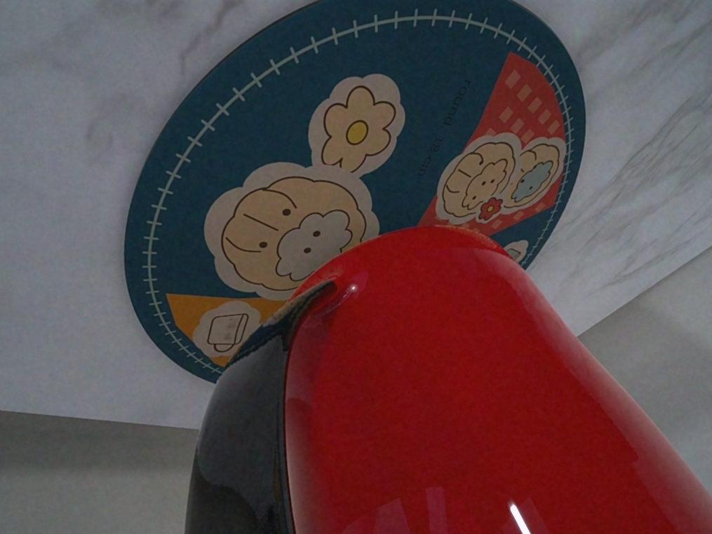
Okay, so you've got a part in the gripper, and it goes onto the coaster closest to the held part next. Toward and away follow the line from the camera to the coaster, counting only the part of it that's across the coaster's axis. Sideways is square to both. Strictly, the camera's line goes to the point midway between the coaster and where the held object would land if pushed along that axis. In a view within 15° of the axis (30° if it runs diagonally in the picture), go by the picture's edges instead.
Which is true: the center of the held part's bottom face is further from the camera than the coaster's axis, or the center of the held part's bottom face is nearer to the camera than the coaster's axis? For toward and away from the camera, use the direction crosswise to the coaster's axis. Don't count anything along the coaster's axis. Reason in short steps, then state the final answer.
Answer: Leading end at x=390, y=310, coaster at x=388, y=263
Gap along the axis ≈ 25.6 mm
Pushed straight on, it lands at x=363, y=262
Its miss has a component of 14.2 px nearer to the camera
Scale that way ≈ 1.6 px/mm
Offset = 14.2 / 1.6 = 8.9 mm
Answer: nearer
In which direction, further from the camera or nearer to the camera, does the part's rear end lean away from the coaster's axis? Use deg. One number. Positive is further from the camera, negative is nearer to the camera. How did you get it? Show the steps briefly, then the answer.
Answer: Leading end at x=390, y=310
50 mm back along its center line: x=458, y=460
If it were straight, that would be at x=473, y=452
The difference has a component of 0.6 px further from the camera
At about 0.81 px/mm, that's 0.6 / 0.81 = 0.7 mm
Its rear end leans asin(0.7 / 50) = 1° that way, so its leading end points nearer to the camera
Answer: 1
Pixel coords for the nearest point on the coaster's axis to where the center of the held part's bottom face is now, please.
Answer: x=418, y=309
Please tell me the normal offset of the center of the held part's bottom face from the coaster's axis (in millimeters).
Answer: 12.3
